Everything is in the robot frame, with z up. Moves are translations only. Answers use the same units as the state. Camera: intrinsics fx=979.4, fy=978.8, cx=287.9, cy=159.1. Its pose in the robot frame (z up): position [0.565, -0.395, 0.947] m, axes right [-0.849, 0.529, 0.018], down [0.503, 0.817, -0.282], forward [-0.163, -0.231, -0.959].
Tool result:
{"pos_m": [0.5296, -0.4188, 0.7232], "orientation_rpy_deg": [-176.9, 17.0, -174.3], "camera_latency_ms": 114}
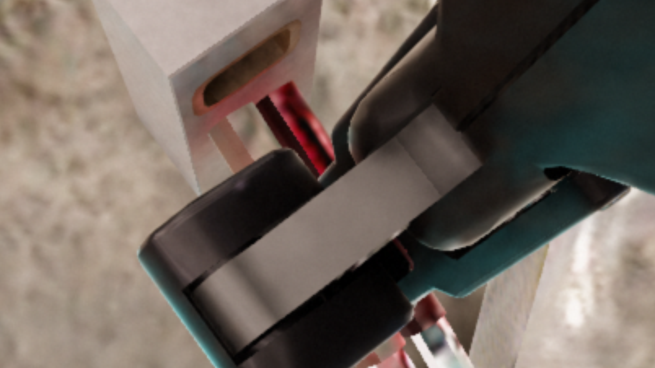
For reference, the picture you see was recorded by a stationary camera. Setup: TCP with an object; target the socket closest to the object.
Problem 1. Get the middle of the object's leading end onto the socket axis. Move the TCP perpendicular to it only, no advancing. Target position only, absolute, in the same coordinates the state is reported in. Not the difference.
[0.5277, -0.4190, 0.7373]

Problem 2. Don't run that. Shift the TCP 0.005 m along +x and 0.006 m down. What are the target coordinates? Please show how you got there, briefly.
Now at [0.5296, -0.4188, 0.7232]
Move by [0.0050, 0.0000, -0.0060]
x: 0.5296 + 0.0050 = 0.5346
y: -0.4188 + 0.0000 = -0.4188
z: 0.7232 - 0.0060 = 0.7172
Final answer: [0.5346, -0.4188, 0.7172]

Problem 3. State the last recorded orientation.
[-176.9, 17.0, -174.3]
